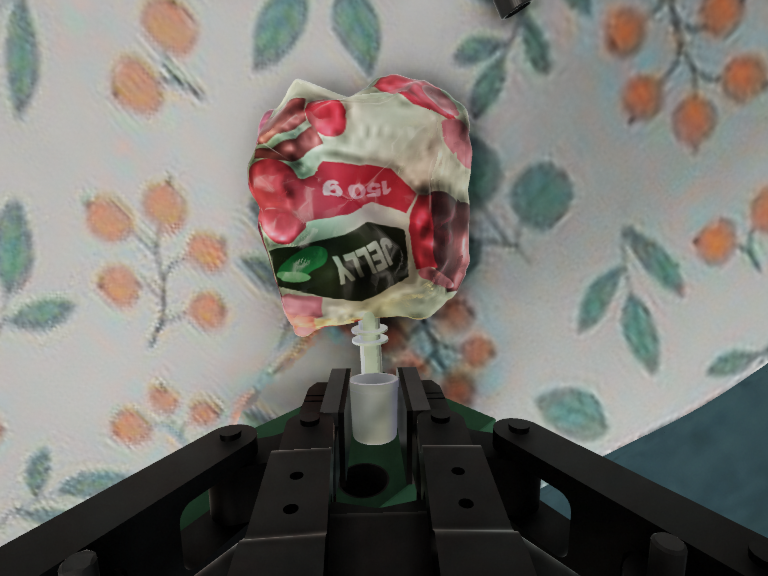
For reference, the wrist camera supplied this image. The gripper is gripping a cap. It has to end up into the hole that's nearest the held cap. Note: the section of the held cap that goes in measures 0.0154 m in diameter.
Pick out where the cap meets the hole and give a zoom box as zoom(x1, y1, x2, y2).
zoom(270, 340, 440, 510)
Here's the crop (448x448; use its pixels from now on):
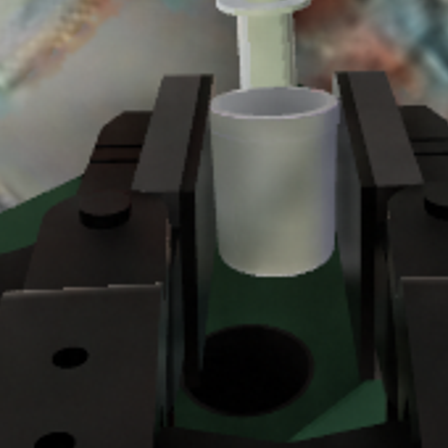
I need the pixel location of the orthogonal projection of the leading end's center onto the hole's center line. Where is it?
(242, 267)
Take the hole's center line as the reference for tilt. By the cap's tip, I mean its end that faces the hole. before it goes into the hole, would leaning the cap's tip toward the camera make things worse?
yes
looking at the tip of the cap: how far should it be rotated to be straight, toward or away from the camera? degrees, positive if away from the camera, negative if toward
+12.7°
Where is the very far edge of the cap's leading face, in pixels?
(275, 237)
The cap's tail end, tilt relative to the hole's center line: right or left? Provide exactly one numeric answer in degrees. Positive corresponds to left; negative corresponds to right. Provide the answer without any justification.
-0.7
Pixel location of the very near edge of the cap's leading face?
(278, 281)
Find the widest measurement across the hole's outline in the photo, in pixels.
126 px
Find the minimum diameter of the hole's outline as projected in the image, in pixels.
86 px
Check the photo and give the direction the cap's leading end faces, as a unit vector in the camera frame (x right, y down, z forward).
[0.02, 1.00, 0.04]
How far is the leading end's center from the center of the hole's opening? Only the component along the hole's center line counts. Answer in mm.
14.7 mm
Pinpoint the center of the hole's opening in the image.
(246, 368)
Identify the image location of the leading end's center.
(276, 258)
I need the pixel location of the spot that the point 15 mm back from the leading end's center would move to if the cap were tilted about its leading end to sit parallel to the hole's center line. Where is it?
(273, 151)
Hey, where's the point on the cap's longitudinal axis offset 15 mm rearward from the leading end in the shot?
(274, 140)
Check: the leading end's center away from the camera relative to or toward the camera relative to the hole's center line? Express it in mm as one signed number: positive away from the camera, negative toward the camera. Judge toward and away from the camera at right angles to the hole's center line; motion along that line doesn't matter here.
1.6
